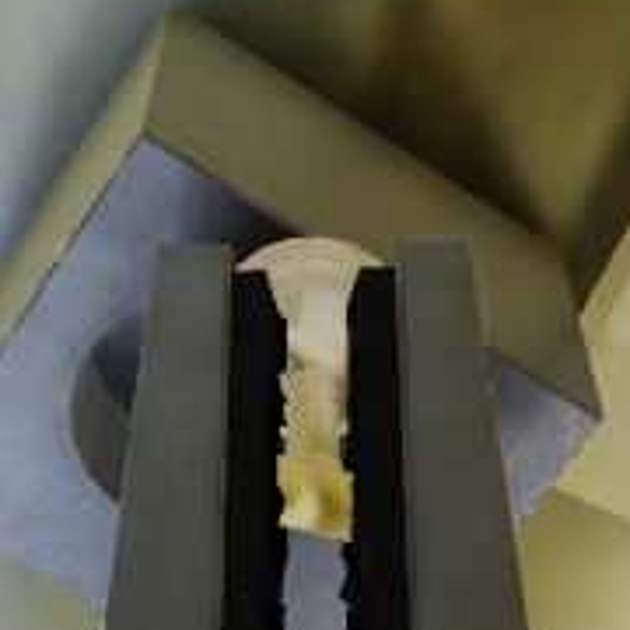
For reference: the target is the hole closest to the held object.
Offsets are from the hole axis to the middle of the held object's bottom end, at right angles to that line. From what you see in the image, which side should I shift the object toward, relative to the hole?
The left

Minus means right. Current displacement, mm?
-7 mm

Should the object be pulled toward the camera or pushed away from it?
pushed

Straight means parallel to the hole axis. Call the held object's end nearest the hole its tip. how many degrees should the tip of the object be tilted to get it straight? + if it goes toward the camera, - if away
-5°

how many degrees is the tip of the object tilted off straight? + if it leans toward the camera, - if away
+5°
